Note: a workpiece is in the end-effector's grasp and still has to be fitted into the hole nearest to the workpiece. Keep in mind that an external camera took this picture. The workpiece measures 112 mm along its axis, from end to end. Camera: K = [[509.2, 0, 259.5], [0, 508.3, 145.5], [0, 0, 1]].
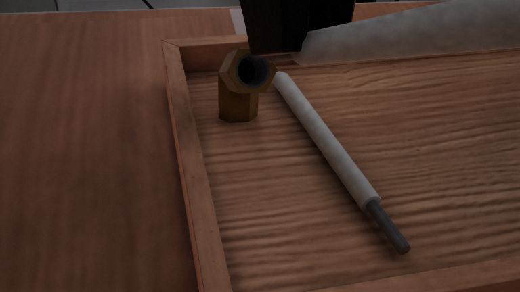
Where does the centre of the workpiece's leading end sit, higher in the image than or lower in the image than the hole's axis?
higher

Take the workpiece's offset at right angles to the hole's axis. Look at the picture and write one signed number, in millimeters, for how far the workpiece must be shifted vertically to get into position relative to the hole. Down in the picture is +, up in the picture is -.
+4.5 mm

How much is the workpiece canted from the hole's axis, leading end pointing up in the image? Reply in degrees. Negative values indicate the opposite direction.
-1

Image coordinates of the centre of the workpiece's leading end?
[271, 54]

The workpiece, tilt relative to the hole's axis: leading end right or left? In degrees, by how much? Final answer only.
left, 12 degrees

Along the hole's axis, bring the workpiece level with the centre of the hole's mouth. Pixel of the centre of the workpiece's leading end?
[260, 57]

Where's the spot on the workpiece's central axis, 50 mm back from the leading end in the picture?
[364, 40]

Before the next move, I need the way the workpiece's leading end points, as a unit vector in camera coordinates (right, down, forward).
[-0.36, -0.11, 0.93]

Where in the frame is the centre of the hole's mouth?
[252, 70]

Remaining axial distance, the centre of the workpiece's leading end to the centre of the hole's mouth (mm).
Hard to tell from nearly end-on: about 17 to 35 mm. A side view would help.
